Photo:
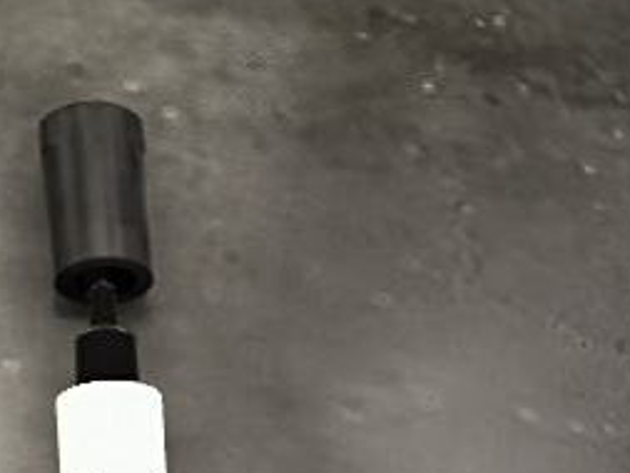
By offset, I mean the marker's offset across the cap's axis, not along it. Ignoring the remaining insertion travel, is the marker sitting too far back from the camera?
No.
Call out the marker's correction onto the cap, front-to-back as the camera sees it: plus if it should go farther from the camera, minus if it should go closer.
+5.2 mm
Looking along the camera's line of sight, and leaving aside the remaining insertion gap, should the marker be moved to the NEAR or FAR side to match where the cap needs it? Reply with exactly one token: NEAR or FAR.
FAR
